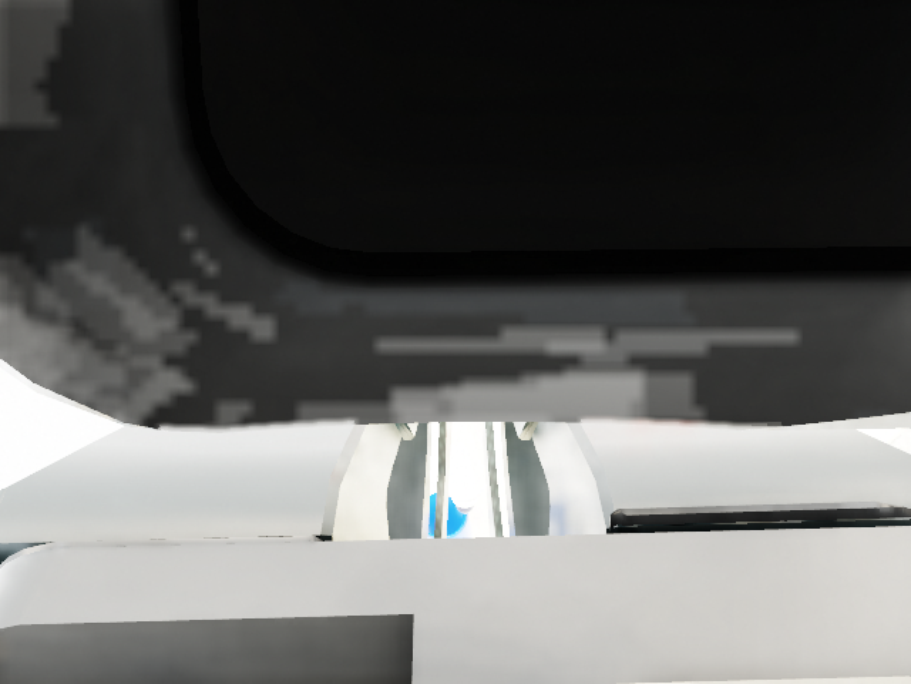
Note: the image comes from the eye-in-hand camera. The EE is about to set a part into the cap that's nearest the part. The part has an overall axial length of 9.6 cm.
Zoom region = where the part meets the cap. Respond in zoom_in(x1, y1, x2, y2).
zoom_in(370, 410, 520, 560)
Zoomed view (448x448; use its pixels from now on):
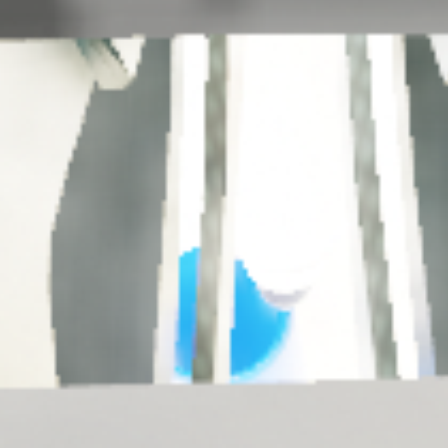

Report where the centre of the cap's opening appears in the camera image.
(216, 312)

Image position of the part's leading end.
(285, 298)

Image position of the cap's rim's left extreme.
(150, 326)

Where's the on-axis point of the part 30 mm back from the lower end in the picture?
(280, 92)

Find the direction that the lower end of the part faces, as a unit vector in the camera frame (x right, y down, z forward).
[0.02, 0.55, 0.84]

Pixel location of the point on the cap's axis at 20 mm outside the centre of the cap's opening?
(188, 190)

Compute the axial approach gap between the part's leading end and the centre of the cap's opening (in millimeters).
2 mm

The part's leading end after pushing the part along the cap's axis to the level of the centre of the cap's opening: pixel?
(287, 309)

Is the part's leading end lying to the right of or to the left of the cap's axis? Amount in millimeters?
Right, 5 mm

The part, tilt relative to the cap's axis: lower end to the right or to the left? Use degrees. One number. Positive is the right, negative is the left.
-3
